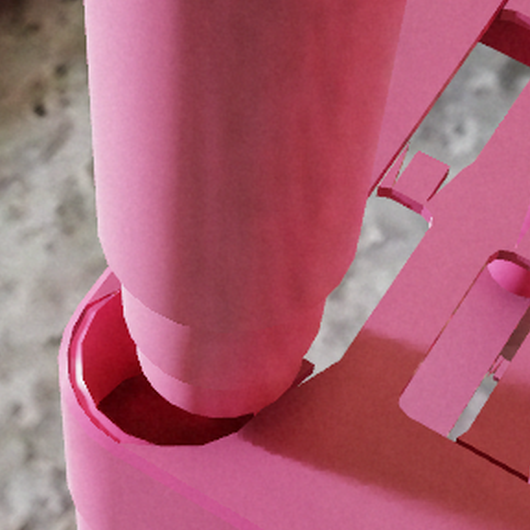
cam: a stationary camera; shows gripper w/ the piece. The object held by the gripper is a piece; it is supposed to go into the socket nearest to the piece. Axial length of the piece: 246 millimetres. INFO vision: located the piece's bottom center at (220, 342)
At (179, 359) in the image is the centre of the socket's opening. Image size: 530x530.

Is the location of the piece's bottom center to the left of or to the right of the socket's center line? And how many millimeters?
4 mm right
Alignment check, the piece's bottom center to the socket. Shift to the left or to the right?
left
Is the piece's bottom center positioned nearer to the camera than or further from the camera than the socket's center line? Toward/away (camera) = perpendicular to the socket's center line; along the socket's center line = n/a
further
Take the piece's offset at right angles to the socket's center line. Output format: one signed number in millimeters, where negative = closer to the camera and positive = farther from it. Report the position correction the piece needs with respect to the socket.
-1
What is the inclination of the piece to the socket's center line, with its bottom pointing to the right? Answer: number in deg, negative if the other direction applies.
+1
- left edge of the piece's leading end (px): (136, 336)
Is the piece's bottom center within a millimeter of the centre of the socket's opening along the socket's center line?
no
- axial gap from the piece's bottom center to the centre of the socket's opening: 3 mm
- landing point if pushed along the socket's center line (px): (219, 356)
